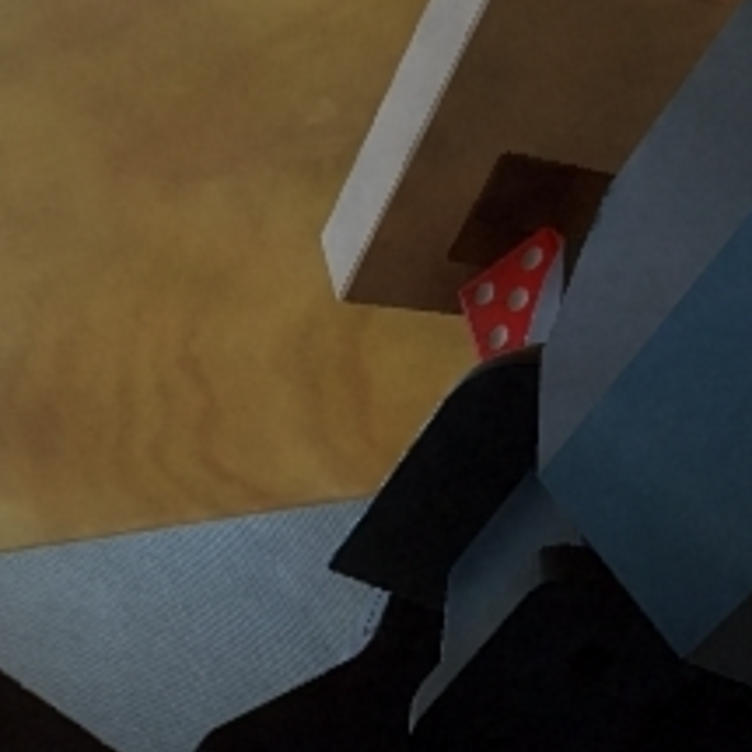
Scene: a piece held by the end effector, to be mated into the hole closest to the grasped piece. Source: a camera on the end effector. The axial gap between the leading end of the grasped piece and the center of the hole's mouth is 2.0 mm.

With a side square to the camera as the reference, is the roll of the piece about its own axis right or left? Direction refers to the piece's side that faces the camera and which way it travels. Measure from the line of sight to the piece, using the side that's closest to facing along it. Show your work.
Across its leading end, its midline runs from (487, 316) to (580, 248)
Square to the camera, that would run from (476, 301) to (591, 263)
So it's rolled about 26° left
Final answer: Left

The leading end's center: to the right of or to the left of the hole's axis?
Left

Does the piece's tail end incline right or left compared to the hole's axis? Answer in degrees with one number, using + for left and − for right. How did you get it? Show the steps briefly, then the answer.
Leading end at (533, 282)
10 mm back along its center line: (552, 339)
If it were straight, that would be at (554, 339)
The difference has a component of 2.5 px left
At about 7.95 px/mm, that's 2.5 / 7.95 = 0.3 mm
Its tail end leans asin(0.3 / 10) = 2° that way, so its leading end points right
Final answer: 2

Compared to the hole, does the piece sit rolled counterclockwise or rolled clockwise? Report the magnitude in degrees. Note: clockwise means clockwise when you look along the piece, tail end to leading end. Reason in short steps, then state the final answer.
Across its leading end, its midline runs from (487, 316) to (580, 248)
Matched to the hole, that would run from (508, 323) to (559, 239)
So it's rolled about 26° clockwise
Final answer: 26° clockwise

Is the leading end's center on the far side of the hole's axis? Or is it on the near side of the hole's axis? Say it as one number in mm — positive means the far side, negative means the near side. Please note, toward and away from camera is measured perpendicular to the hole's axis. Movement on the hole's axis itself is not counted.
9.3

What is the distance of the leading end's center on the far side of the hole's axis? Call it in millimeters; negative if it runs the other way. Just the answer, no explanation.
9.3

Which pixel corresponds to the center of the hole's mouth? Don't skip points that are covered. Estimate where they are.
(533, 218)

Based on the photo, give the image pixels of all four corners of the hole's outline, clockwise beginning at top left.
(502, 151), (626, 173), (561, 279), (442, 263)

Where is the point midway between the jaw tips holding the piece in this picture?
(562, 316)

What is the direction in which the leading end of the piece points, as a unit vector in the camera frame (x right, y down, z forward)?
[-0.24, -0.74, 0.63]

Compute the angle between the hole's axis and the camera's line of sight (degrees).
47

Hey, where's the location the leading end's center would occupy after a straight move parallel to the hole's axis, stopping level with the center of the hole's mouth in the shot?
(529, 272)

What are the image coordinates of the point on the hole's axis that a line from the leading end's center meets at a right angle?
(537, 229)

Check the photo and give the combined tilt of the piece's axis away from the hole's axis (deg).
2

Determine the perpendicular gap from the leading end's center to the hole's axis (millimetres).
9.7
